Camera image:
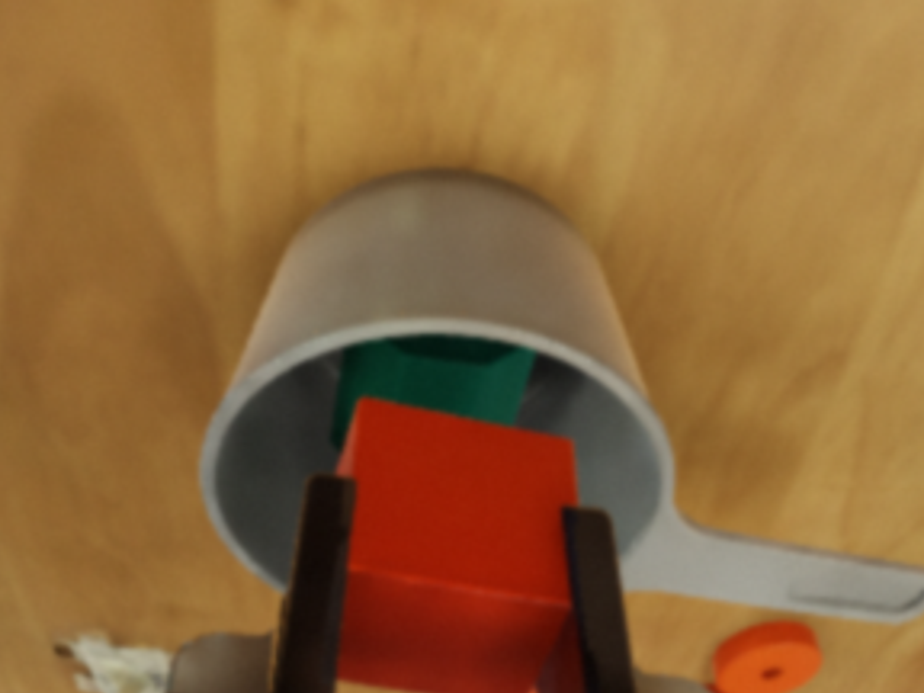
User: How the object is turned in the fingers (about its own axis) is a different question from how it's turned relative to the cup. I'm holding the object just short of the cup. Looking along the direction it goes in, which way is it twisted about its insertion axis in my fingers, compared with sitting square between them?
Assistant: Clockwise
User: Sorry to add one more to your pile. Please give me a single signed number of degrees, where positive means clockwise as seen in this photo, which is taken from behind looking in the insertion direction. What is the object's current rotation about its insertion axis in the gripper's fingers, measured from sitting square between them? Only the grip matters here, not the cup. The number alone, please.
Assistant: 5.1
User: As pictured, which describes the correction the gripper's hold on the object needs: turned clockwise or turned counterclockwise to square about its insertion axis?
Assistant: It needs to be turned counterclockwise.
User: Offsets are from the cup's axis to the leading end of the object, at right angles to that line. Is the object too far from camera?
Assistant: No
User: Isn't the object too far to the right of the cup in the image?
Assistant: Yes
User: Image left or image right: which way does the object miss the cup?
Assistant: Image right
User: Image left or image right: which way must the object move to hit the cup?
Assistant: Image left
